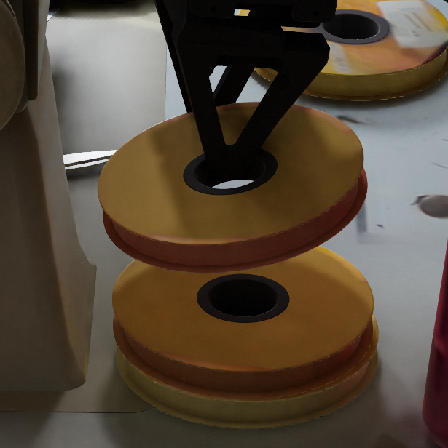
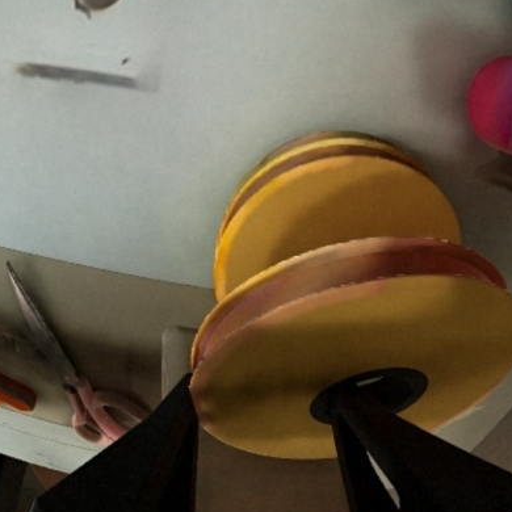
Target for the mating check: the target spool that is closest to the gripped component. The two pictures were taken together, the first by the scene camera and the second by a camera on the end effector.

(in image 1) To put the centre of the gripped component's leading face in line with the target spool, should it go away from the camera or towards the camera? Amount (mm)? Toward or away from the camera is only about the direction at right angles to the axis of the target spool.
4.9 mm towards

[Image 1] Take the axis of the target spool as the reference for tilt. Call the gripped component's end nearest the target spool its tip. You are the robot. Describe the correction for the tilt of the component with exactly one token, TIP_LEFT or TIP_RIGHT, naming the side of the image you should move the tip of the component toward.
TIP_LEFT

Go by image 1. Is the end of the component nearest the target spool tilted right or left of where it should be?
right

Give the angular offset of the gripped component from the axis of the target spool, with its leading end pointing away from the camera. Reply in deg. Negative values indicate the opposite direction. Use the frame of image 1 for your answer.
2

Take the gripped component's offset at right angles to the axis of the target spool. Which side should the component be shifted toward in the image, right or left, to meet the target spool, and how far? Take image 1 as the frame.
Right, 4.7 mm

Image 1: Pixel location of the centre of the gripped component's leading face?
(235, 198)

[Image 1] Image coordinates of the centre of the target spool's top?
(243, 297)

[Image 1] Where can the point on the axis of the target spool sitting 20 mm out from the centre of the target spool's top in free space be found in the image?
(244, 260)

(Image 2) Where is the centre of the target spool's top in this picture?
(346, 280)

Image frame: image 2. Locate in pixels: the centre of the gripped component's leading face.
(360, 365)

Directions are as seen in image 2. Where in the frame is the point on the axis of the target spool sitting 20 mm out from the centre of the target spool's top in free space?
(357, 307)

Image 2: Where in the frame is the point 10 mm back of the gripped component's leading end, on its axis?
(367, 387)

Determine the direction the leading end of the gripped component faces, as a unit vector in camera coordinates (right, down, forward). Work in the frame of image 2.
[-0.18, -0.61, 0.77]

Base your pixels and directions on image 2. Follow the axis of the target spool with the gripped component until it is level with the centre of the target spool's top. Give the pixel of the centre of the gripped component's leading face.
(333, 287)

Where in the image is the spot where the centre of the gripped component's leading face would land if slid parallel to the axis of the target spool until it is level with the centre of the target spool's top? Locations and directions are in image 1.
(233, 291)
